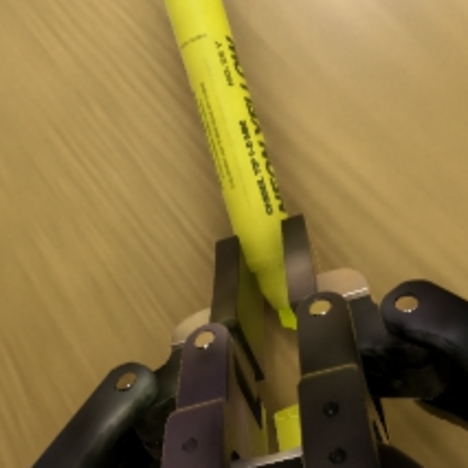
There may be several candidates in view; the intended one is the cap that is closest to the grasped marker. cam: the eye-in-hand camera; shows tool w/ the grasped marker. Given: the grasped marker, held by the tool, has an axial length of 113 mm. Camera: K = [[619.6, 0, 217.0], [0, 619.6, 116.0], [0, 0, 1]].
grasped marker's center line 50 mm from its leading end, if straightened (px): (250, 166)
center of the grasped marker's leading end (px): (296, 331)
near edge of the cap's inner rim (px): (299, 414)

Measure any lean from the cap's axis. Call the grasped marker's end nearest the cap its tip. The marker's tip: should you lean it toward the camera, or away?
toward

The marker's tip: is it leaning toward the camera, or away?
away
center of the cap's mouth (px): (298, 409)

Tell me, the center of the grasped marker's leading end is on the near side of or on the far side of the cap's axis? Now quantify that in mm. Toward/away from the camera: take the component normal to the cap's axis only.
Can't tell exactly from this view: somewhere between 12.0 mm to the near side and 1.0 mm to the far side. A closer look or another angle would help.
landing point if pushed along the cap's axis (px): (317, 405)
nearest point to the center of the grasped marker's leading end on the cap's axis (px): (278, 335)
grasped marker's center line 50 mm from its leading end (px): (246, 165)

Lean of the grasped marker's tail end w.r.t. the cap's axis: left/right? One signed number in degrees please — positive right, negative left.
-1
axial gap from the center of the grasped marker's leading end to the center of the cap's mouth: 20.5 mm
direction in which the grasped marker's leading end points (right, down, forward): [0.28, 0.94, -0.20]
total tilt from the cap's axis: 4 deg
